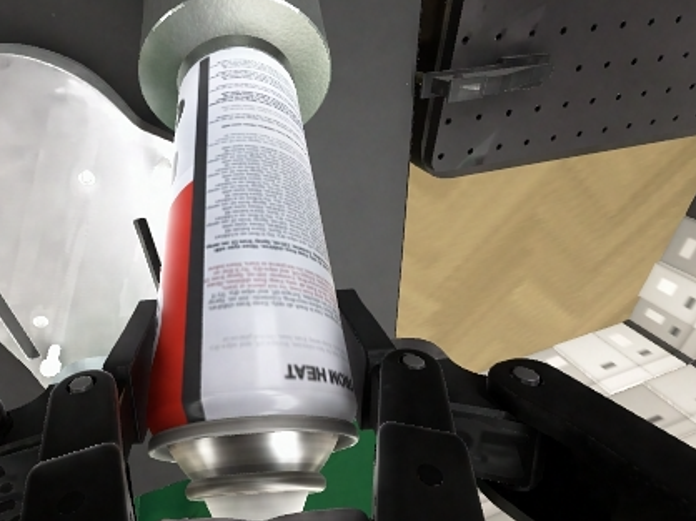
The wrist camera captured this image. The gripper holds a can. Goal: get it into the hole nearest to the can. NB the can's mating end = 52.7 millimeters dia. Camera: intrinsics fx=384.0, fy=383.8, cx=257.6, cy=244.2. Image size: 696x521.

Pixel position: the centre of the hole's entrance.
(236, 87)

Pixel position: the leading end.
(238, 101)

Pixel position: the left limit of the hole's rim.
(178, 90)

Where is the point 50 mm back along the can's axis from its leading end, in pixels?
(241, 179)

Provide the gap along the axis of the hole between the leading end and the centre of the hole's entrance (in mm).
8.0 mm

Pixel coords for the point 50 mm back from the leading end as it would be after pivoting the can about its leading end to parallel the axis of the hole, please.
(243, 193)

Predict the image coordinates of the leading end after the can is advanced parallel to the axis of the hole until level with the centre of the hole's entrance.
(237, 88)

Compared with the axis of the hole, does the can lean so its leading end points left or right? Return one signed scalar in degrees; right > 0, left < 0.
0.4

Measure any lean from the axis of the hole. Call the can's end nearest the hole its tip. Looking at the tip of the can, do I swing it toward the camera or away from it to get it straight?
Toward

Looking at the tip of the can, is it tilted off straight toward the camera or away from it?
Away

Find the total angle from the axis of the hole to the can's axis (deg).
9.7 degrees
